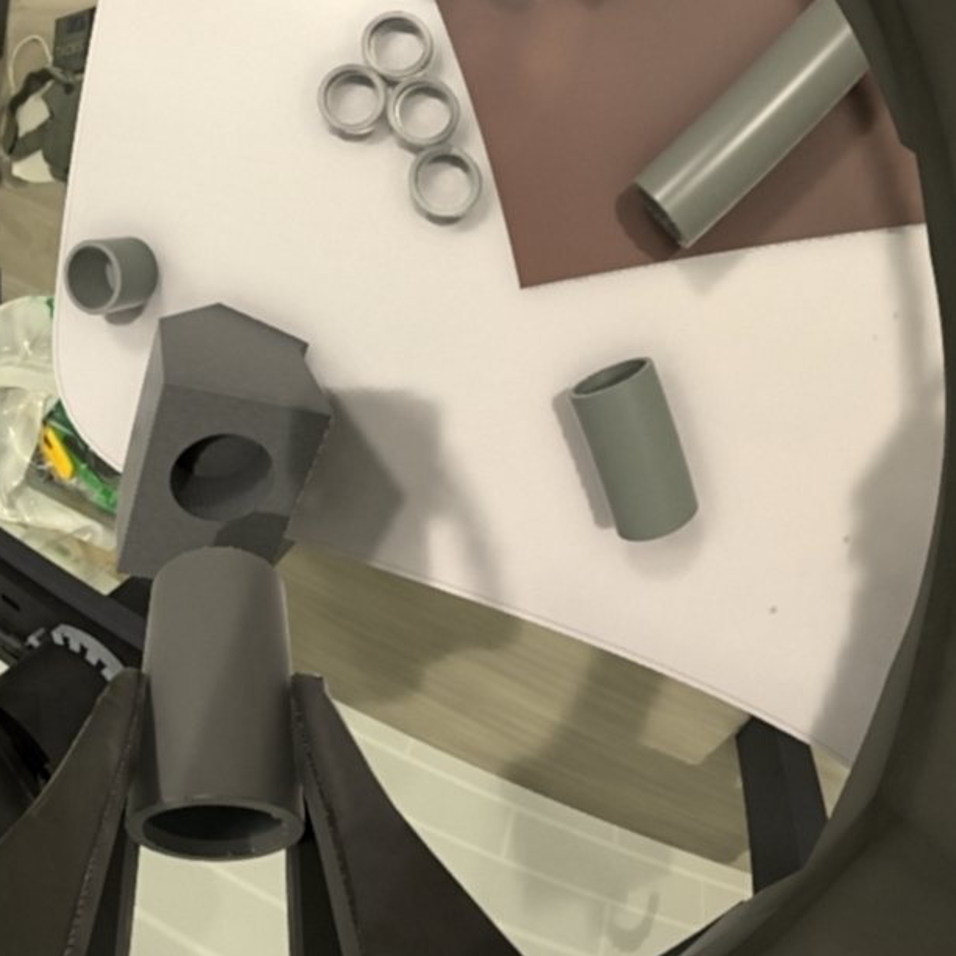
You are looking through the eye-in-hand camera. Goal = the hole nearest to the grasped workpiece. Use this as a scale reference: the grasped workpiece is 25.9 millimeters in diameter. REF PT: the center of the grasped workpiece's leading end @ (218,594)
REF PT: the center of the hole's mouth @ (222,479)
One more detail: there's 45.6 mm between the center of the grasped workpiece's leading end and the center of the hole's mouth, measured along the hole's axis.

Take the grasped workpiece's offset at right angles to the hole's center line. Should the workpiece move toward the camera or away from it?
away

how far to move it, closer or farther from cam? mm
farther, 6 mm

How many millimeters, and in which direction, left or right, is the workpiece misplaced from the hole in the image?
6 mm, left

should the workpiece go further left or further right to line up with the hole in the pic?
further right

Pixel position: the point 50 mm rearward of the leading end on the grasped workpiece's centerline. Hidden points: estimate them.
(214,832)

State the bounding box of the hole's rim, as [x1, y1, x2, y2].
[169, 433, 275, 521]

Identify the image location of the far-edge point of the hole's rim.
(229,520)

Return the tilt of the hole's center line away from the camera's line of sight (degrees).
36°

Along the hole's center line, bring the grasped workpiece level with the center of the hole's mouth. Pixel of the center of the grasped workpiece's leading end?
(198,465)

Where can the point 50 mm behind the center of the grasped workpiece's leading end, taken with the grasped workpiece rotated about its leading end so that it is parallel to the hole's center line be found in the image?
(255,830)

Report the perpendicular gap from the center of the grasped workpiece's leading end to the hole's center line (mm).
8 mm
